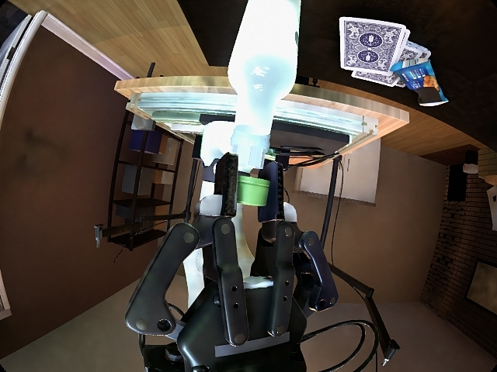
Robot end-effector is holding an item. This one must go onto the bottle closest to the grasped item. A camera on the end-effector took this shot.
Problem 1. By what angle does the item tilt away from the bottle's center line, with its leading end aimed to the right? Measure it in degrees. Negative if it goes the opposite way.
0

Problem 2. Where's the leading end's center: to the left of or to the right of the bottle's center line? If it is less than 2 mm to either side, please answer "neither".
right

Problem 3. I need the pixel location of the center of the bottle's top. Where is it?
[246, 165]

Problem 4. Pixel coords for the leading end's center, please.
[248, 177]

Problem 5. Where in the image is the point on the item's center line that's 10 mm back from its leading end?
[246, 193]

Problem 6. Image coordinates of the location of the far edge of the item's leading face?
[248, 178]

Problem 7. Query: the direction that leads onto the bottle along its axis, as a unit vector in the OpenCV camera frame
[0.16, -0.99, -0.01]

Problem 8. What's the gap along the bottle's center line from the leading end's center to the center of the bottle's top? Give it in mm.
7 mm

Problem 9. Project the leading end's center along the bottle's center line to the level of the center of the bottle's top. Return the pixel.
[250, 166]
